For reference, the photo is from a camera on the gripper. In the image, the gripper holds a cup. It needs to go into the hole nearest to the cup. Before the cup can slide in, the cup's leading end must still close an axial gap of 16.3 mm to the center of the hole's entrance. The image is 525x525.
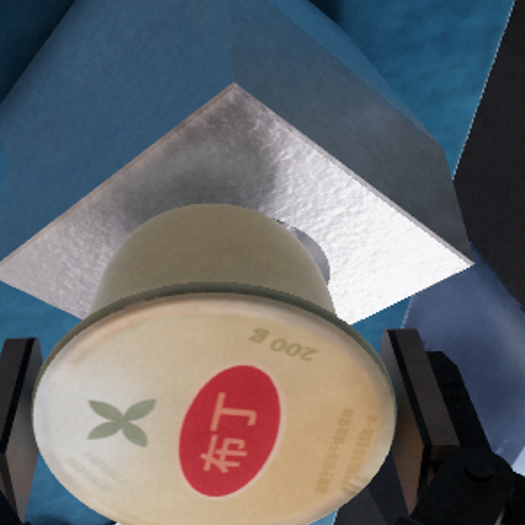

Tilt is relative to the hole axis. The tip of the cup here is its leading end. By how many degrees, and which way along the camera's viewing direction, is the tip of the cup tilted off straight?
16° away from the camera

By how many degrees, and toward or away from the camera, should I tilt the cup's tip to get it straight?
16 degrees, toward the camera.

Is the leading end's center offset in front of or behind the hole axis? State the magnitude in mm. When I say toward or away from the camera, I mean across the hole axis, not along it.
21 mm in front

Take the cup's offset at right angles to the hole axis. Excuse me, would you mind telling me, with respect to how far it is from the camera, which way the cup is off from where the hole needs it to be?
Too near the camera
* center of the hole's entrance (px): [221, 281]
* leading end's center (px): [211, 285]
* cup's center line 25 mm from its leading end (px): [211, 351]
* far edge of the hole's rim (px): [222, 337]
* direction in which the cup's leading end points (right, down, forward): [0.03, -0.56, 0.83]
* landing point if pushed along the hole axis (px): [210, 237]
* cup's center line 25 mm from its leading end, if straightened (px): [213, 370]
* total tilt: 16 degrees
